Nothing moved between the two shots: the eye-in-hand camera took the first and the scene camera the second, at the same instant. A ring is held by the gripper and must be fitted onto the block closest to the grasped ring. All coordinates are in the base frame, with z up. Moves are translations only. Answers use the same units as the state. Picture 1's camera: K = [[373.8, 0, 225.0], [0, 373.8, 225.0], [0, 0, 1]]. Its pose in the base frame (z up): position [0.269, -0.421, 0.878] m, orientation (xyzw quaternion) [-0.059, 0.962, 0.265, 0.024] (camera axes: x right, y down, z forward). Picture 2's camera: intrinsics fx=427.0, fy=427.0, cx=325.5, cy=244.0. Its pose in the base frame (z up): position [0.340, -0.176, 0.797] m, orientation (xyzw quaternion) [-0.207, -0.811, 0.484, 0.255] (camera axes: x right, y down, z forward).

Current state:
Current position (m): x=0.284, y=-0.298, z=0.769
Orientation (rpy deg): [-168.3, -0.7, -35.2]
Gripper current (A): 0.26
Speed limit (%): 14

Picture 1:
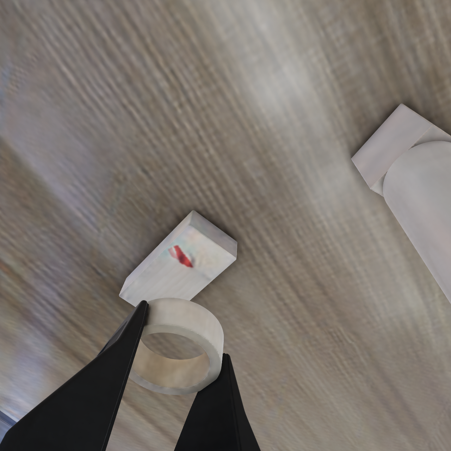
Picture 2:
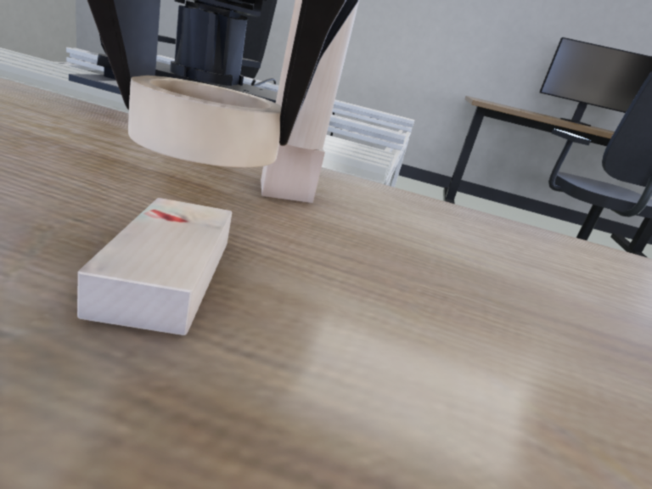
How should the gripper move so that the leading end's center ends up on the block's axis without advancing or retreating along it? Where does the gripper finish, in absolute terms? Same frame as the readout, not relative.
x=0.291, y=-0.302, z=0.769
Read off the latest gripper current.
0.26 A
